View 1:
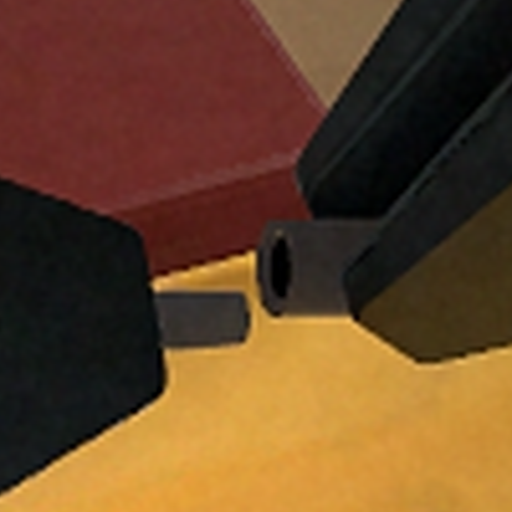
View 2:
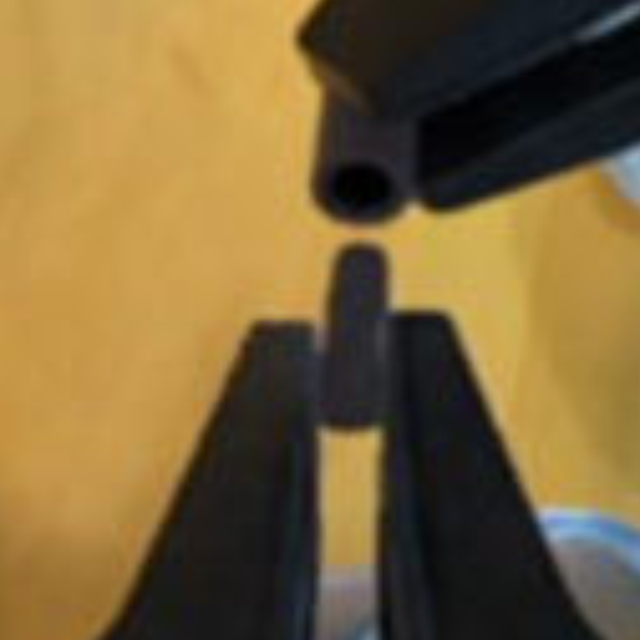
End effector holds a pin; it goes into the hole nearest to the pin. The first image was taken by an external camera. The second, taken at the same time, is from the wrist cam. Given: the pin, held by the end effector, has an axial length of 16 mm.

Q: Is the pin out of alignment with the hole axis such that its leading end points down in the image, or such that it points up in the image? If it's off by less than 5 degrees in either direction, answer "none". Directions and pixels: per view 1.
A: none
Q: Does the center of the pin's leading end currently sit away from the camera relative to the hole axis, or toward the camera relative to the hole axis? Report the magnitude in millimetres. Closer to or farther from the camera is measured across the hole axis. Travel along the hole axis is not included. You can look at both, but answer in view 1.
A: toward, 1 mm
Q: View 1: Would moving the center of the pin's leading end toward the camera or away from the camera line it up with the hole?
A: away
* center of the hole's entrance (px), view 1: (275, 268)
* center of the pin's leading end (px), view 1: (240, 318)
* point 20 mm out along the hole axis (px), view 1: (53, 271)
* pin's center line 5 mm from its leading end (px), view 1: (185, 320)
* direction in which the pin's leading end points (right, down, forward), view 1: [0.95, -0.09, 0.31]
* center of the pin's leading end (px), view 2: (361, 260)
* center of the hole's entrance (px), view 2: (360, 191)
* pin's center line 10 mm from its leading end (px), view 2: (353, 349)
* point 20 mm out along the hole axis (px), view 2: (344, 372)
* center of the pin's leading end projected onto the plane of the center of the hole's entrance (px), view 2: (364, 228)
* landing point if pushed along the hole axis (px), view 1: (281, 317)
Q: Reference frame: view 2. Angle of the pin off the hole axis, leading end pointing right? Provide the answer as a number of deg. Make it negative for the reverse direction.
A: 0.6
